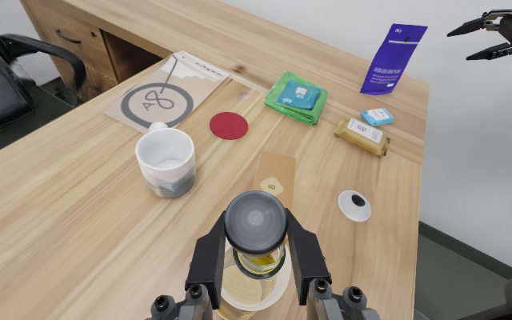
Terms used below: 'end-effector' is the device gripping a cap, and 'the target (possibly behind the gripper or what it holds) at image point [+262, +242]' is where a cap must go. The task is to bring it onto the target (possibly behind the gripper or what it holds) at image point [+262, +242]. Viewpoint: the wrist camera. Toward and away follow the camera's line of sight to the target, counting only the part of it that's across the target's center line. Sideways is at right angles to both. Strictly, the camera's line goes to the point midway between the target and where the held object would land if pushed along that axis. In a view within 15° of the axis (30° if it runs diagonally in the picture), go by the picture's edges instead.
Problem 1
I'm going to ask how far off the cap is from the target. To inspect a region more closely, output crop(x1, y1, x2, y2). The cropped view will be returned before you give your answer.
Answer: crop(190, 160, 310, 280)
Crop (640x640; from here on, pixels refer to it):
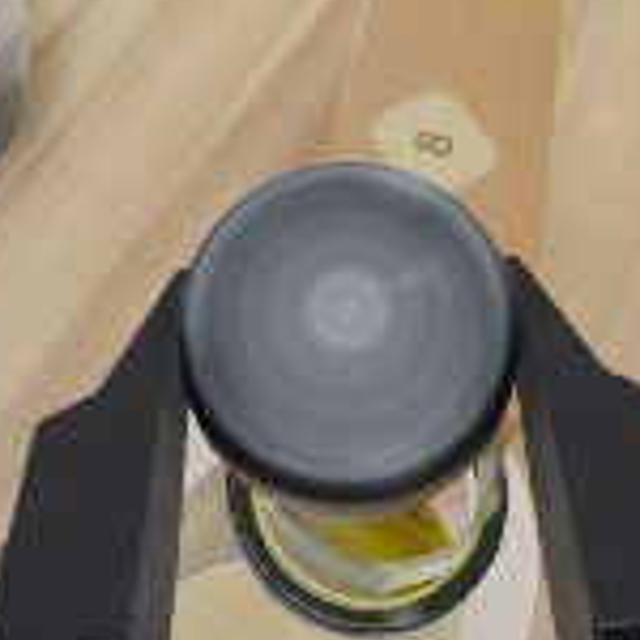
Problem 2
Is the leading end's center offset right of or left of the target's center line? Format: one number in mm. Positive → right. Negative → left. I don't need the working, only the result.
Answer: -9.5
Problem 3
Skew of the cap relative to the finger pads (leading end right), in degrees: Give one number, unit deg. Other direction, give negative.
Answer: 0
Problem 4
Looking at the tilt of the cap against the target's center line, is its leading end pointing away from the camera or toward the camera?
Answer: away
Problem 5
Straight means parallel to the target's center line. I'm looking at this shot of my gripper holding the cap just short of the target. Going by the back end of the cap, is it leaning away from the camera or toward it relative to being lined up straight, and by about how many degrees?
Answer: Toward the camera, 10°
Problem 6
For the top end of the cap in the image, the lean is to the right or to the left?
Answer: left
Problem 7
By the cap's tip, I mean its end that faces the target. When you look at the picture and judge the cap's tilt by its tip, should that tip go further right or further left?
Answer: The tip should go further left.
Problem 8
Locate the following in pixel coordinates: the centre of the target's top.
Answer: (385, 440)
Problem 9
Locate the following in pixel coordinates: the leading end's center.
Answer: (349, 344)
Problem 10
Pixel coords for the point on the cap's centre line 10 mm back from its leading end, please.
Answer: (347, 318)
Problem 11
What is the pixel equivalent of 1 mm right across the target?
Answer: 7.3
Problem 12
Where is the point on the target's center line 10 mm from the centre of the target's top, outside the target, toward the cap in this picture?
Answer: (399, 414)
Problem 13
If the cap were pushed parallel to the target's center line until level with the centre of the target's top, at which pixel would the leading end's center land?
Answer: (318, 422)
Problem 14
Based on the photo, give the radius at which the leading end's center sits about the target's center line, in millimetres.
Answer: 9.8 mm
